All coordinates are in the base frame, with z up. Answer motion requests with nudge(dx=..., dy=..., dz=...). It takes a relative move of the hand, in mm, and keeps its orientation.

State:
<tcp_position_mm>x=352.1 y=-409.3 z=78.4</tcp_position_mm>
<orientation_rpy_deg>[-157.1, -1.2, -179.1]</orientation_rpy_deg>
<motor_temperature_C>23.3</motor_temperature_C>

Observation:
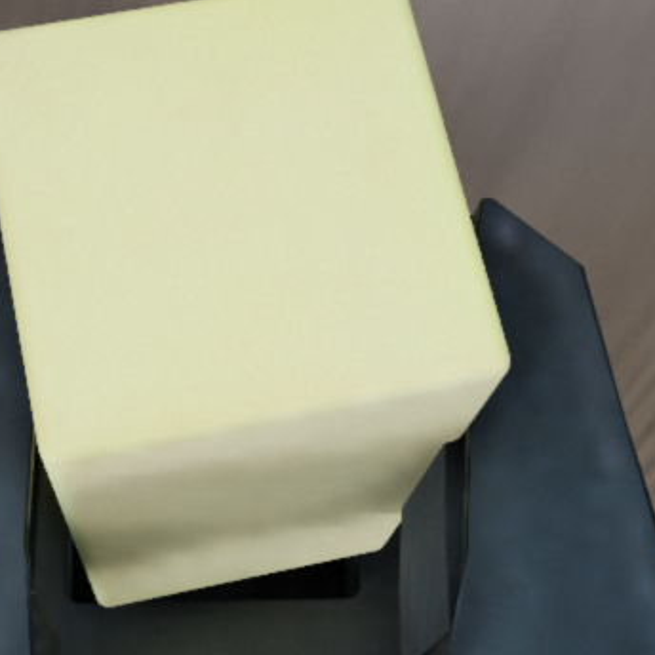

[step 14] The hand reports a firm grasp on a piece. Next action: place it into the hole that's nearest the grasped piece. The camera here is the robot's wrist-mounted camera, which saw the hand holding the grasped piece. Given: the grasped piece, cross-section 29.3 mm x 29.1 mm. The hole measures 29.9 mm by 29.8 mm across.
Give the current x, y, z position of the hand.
x=352.1 y=-409.3 z=78.4
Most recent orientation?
[-157.1, -1.2, -179.1]
